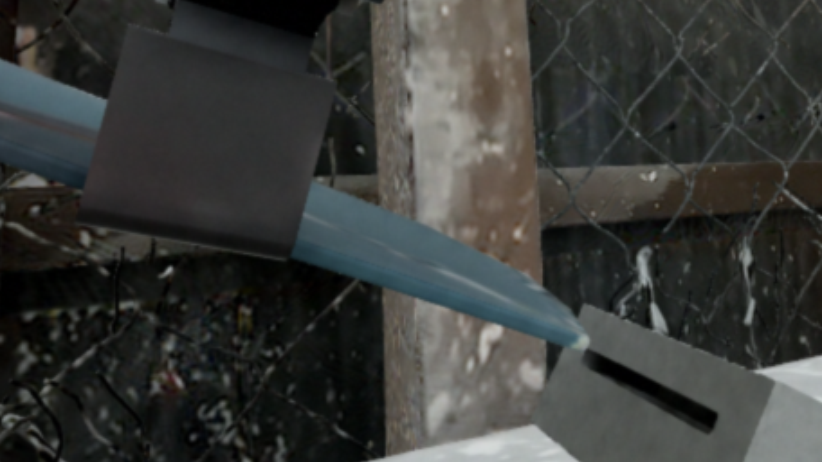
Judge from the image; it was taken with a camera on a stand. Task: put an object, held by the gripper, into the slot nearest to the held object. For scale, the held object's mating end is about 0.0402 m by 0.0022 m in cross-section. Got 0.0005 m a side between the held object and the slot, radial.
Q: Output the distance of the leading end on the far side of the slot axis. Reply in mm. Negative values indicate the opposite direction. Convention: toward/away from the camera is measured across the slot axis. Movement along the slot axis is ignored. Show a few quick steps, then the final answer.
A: Leading end at (559, 306), slot at (639, 384)
Gap along the axis ≈ 16.2 mm
Pushed straight in, it lands at (642, 347)
Its miss has a component of 11.7 px further from the camera
Scale that way ≈ 3.44 px/mm
Offset = 11.7 / 3.44 = 3.4 mm
=> +3.4
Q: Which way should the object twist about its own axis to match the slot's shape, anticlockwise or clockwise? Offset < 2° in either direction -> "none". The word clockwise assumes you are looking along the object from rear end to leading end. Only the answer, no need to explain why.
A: anticlockwise
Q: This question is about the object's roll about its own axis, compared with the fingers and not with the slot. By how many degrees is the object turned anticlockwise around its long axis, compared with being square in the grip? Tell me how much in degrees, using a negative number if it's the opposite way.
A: -6
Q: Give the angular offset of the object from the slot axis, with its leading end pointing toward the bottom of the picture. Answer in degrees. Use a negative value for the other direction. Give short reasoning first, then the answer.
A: Leading end at (559, 306)
50 mm back along its center line: (230, 182)
If it were straight, that would be at (243, 153)
The difference has a component of 32.2 px toward the bottom of the picture
At about 7.98 px/mm, that's 32.2 / 7.98 = 4.0 mm
Its rear end leans asin(4.0 / 50) = 5° that way, so its leading end points toward the top of the picture
=> -5
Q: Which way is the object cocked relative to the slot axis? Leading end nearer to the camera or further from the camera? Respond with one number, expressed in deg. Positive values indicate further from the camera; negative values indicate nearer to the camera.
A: +3
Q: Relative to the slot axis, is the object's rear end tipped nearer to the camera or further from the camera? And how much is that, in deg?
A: nearer, 3°
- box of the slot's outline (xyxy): [583, 351, 712, 429]
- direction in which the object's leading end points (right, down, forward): [0.82, 0.39, 0.41]
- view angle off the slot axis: 58°
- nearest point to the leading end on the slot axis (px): (552, 344)
